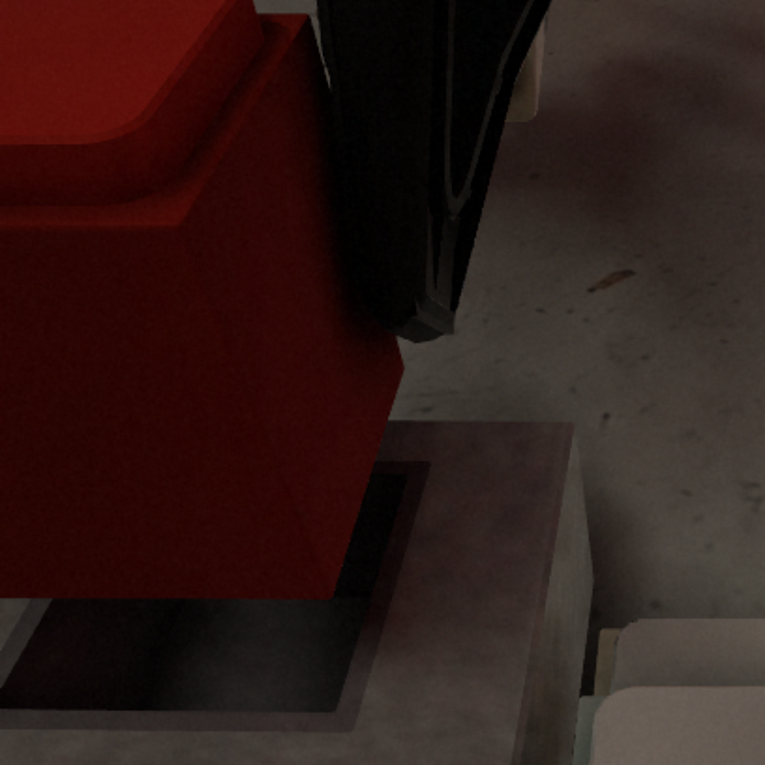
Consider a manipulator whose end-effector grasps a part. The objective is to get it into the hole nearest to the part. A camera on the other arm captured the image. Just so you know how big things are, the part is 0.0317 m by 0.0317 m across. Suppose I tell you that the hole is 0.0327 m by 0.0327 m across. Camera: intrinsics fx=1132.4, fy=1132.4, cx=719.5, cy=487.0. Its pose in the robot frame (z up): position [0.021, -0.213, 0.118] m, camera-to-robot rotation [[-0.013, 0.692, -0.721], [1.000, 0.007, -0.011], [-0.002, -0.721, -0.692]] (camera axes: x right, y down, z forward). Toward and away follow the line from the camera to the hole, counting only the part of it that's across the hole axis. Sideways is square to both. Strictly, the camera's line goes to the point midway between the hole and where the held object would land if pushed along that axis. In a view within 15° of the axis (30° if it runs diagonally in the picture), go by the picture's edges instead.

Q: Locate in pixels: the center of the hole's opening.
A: (219, 580)
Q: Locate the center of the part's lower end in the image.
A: (210, 472)
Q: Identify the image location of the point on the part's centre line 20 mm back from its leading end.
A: (133, 306)
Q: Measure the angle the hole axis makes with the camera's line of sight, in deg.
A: 47
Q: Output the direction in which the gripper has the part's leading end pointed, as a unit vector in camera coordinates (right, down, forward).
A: [0.01, 0.70, 0.72]
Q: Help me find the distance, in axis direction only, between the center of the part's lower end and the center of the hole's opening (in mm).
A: 13.4
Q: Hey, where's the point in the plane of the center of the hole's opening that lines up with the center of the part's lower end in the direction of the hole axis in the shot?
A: (250, 565)
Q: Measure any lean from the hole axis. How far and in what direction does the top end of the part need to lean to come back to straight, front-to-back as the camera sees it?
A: 2° away from the camera
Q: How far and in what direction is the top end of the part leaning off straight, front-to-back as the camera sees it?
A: 2° toward the camera
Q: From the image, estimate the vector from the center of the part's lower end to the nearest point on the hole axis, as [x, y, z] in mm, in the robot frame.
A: [2.1, -2.6, 0.0]
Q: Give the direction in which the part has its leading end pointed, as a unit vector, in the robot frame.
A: [-0.04, 0.00, -1.00]
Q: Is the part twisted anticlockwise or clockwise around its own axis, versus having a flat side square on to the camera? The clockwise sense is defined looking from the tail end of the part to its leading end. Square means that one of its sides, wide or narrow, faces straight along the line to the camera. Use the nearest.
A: clockwise
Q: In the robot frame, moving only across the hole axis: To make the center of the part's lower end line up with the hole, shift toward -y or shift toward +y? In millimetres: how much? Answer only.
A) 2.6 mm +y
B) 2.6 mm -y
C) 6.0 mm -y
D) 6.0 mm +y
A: B
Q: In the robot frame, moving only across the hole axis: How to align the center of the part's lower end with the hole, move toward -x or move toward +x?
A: +x
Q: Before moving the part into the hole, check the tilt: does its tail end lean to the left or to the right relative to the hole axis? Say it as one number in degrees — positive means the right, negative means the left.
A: -1
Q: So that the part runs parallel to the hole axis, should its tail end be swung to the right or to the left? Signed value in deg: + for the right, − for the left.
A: 1
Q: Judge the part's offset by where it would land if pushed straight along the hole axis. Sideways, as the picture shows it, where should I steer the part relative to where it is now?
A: Further left
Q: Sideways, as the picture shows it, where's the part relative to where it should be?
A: Too far right
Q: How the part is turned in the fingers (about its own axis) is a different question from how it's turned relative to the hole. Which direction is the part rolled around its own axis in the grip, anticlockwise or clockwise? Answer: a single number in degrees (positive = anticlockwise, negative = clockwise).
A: 0
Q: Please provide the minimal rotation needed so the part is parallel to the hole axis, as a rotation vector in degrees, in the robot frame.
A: [0, -2, 0]
